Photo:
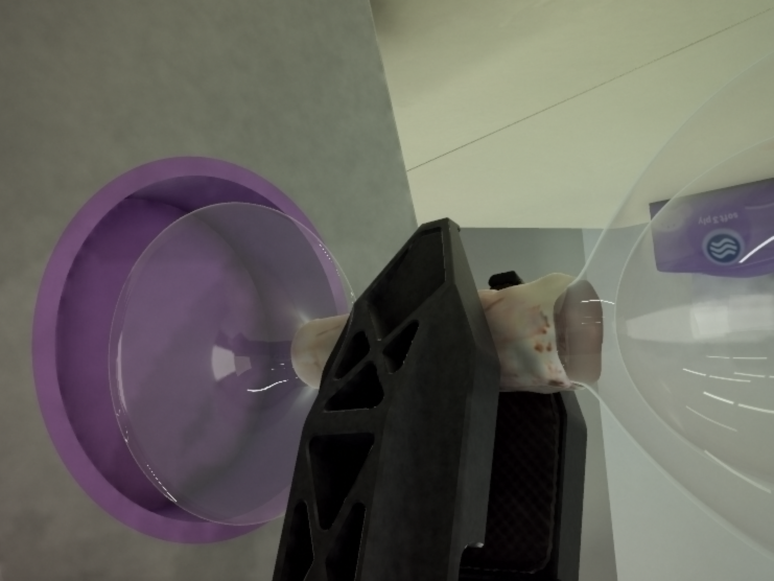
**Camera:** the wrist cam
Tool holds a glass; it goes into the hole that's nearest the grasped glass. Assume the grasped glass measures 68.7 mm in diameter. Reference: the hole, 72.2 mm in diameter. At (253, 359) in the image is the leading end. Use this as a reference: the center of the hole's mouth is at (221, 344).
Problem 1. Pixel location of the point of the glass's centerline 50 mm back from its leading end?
(435, 344)
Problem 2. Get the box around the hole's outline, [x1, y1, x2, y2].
[54, 176, 340, 521]
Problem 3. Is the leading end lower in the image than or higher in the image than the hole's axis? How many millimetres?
Lower, 4 mm
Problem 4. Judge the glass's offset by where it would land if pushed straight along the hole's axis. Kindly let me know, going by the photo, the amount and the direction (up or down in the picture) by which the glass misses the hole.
Down, 4 mm
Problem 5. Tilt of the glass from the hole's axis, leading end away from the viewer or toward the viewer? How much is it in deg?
0°
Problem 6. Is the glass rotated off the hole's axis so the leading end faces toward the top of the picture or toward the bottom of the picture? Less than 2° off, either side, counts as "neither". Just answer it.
neither
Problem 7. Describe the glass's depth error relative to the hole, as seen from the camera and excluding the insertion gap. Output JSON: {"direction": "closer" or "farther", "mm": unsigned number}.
{"direction": "farther", "mm": 7}
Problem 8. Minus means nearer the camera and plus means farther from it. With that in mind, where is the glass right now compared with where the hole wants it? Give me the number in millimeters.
+7 mm
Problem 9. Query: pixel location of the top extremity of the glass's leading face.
(241, 203)
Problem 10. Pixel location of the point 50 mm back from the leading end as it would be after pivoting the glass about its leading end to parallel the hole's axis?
(436, 346)
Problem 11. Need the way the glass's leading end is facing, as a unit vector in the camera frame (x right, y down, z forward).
[-0.74, 0.12, 0.67]
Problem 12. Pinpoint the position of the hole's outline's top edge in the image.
(210, 176)
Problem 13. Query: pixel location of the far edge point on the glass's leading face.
(361, 349)
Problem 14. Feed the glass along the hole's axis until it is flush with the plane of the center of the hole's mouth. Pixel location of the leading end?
(249, 359)
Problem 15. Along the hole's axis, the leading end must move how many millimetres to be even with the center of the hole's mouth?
1 mm
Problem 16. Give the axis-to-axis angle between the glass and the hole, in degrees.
1°
